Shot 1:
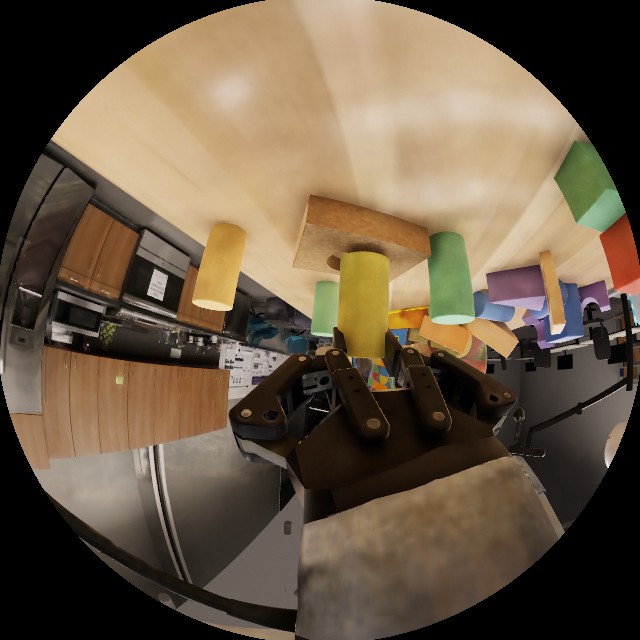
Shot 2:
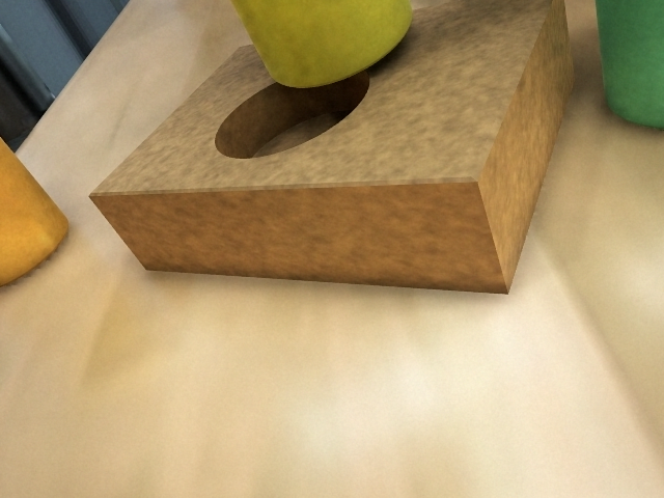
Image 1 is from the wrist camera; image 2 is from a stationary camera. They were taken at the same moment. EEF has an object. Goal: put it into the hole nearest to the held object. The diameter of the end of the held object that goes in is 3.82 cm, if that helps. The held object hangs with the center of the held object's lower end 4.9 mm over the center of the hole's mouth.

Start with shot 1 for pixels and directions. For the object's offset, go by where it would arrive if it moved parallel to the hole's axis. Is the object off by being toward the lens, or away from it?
Toward the lens, 18 mm.
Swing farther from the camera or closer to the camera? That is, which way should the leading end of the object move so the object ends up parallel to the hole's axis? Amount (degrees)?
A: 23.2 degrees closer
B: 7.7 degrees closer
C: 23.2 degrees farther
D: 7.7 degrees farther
D
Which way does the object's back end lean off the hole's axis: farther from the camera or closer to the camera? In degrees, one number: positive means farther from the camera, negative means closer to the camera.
7.7
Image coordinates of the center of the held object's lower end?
(365, 259)
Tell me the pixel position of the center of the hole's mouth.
(349, 263)
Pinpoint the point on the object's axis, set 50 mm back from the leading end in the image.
(362, 323)
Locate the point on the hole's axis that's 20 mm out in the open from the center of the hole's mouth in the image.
(348, 284)
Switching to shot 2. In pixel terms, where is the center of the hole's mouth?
(290, 108)
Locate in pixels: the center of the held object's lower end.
(339, 40)
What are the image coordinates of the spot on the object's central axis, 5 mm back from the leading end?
(331, 22)
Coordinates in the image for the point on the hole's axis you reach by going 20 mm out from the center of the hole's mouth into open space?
(252, 28)
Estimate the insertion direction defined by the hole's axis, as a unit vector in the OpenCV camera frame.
[0.36, 0.72, 0.59]
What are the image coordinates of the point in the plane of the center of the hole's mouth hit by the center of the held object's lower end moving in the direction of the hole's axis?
(345, 58)
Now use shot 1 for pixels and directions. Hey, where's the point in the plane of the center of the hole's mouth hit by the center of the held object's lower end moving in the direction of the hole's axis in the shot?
(365, 254)
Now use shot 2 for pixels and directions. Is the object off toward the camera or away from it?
away
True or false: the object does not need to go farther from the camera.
True
